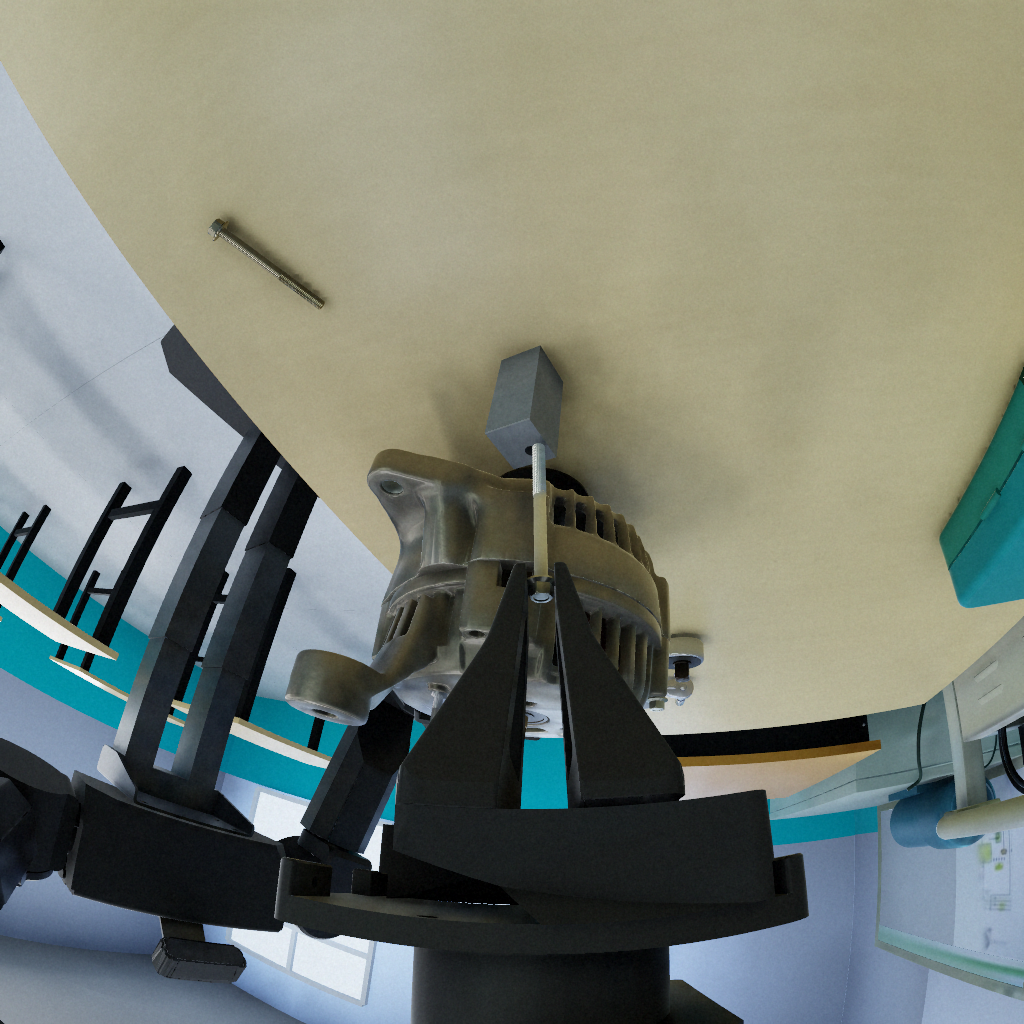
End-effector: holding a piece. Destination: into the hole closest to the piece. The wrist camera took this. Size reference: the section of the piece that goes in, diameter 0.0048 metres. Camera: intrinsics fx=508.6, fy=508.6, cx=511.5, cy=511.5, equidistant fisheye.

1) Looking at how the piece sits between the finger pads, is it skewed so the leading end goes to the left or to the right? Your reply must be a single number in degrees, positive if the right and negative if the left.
0
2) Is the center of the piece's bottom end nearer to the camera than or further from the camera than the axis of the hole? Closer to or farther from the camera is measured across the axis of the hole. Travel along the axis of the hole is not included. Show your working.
Leading end at (538, 446), hole at (531, 450)
Gap along the axis ≈ 2.2 mm
Pushed straight in, it lands at (539, 442)
Its miss has a component of 9.7 px nearer to the camera
Scale that way ≈ 1.78 px/mm
Offset = 9.7 / 1.78 = 5.4 mm
Final answer: nearer
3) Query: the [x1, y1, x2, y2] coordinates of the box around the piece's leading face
[532, 441, 544, 450]
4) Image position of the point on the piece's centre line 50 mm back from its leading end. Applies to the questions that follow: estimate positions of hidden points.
(540, 559)
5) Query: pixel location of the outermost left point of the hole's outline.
(524, 449)
